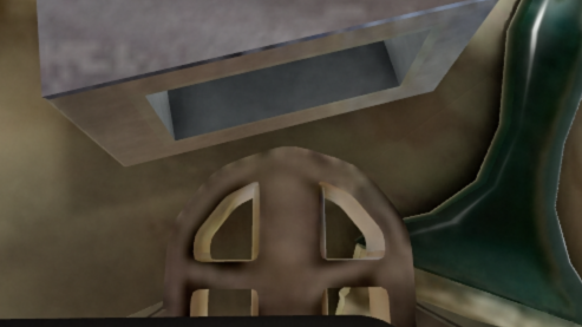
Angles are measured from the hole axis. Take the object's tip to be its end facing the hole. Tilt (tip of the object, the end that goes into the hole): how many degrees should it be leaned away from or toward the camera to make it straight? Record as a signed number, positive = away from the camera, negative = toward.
3°
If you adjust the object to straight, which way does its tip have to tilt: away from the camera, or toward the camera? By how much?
Away from the camera, 3 degrees
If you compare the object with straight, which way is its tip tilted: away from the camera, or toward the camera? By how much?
Toward the camera, 3 degrees
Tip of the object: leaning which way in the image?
Right
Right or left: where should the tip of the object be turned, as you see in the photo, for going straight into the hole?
left
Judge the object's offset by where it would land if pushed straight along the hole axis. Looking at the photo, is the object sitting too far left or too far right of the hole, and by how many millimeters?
Too far left, 5.0 mm
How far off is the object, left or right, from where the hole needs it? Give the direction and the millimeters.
5.0 mm left
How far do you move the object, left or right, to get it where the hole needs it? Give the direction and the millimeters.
5.0 mm right
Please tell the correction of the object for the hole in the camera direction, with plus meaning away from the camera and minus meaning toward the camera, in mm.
-34.3 mm
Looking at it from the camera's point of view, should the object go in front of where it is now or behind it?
front
